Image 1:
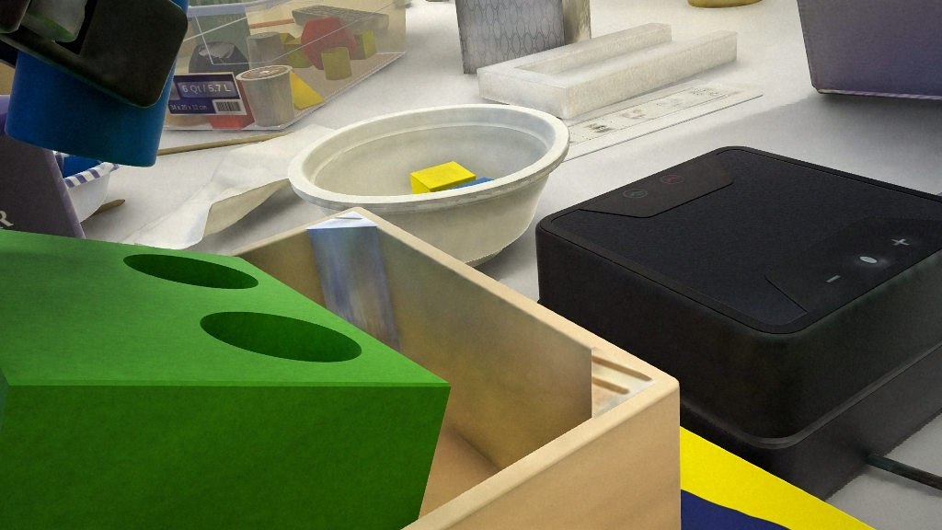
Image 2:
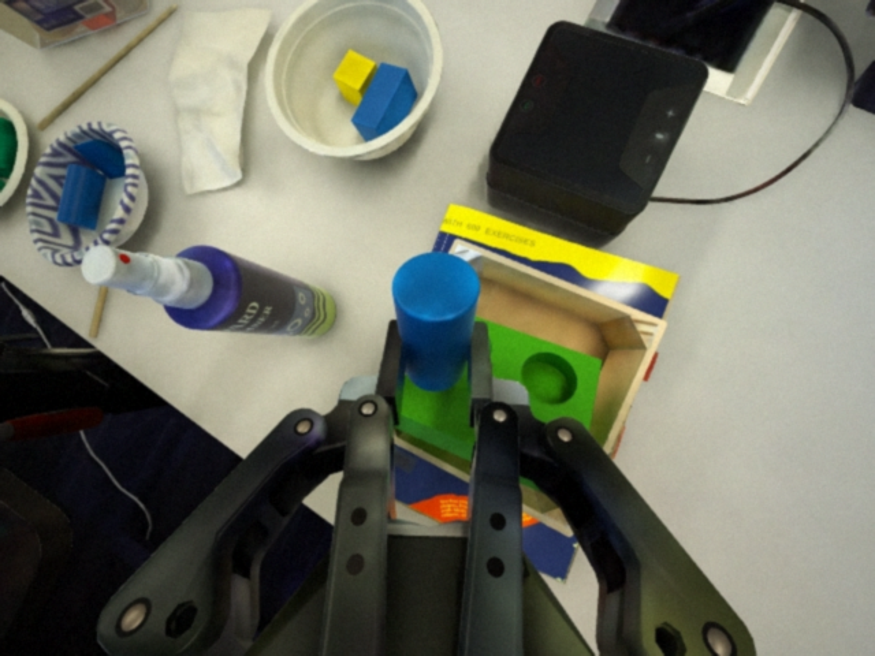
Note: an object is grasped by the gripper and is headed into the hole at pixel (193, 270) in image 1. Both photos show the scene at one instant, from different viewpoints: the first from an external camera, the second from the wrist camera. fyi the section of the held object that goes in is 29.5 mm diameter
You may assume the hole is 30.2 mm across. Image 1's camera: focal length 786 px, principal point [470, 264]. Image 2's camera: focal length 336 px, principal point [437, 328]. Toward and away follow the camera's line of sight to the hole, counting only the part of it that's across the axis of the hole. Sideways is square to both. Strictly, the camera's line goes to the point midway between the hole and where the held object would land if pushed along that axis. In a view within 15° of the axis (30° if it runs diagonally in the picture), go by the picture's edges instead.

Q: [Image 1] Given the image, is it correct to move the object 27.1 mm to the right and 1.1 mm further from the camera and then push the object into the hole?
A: Yes. It's already straight, so go ahead.
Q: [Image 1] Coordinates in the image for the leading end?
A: [82, 151]
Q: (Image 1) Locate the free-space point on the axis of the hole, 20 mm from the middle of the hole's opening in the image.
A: [210, 187]
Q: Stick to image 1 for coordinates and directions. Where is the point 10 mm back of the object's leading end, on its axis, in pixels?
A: [91, 105]
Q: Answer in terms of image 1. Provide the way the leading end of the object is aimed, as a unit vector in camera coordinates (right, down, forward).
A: [-0.25, 0.96, 0.11]
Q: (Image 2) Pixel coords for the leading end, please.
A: [435, 363]
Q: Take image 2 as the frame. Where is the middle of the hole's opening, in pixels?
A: [465, 346]
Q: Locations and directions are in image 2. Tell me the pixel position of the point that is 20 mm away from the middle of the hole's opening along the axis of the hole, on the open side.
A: [468, 327]
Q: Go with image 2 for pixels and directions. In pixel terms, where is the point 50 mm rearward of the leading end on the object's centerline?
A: [435, 299]
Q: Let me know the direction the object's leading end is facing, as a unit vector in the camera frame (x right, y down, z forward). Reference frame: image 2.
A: [-0.01, 0.53, 0.85]
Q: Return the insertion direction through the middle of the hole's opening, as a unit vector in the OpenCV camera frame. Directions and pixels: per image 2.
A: [0.00, 0.52, 0.85]
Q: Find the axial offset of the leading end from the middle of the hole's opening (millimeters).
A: 22.1 mm
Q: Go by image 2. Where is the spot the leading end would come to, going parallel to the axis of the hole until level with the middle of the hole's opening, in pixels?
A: [435, 381]
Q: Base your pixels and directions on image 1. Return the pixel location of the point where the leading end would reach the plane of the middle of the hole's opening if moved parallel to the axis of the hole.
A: [63, 250]
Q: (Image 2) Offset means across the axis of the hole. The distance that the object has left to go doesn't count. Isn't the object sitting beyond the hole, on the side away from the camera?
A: No
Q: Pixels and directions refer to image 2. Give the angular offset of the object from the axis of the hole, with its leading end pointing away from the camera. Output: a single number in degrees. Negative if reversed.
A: -0.7
